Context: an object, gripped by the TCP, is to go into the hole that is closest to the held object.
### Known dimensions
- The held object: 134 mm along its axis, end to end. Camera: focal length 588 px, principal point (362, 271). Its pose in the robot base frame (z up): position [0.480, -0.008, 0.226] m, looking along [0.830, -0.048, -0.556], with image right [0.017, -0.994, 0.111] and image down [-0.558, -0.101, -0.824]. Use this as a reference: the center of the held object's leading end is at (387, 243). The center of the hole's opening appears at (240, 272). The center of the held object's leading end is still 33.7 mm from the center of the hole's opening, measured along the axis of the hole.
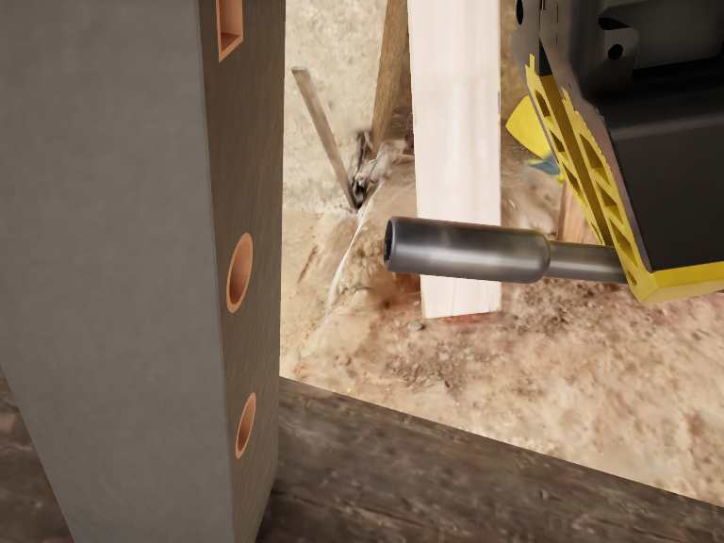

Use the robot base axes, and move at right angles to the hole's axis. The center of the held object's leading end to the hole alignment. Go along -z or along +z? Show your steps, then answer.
Move down in the image ≈ 13.2 mm, along [-0.55, 0.07, -0.84]
Move farther from the camera ≈ -3.1 mm, along [0.83, -0.11, -0.55]
z: 13.2 × -0.84 + -3.1 × -0.55 = -9.4 mm
Answer: -z
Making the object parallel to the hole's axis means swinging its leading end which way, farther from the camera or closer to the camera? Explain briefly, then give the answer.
If it were straight, the object would be seen about 88° from end-on
It's seen about 100° from end-on
Its tail end leans 100 - 88 = 12° farther from the camera, so its leading end points closer to the camera
Answer: farther
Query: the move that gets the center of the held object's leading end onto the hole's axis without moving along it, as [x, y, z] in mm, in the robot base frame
[-9.8, 1.3, -9.3]
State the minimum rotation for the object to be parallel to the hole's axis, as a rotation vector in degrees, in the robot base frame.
[-2, 0, -12]
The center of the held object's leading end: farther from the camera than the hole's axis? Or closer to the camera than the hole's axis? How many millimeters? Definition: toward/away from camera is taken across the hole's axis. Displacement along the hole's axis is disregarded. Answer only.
farther, 3.1 mm
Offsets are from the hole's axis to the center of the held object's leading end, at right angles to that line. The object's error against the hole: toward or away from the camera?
Away
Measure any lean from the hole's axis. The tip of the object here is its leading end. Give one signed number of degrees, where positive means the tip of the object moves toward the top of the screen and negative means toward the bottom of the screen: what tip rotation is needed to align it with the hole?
6
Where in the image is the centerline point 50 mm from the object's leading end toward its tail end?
(580, 259)
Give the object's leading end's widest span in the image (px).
57 px
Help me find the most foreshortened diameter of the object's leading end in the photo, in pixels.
10 px
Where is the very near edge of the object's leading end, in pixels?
(392, 242)
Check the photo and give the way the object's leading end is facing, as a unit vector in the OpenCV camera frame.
[-0.99, -0.08, -0.13]
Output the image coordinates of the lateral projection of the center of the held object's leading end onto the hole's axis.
(377, 297)
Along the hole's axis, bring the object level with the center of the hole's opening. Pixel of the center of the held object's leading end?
(252, 219)
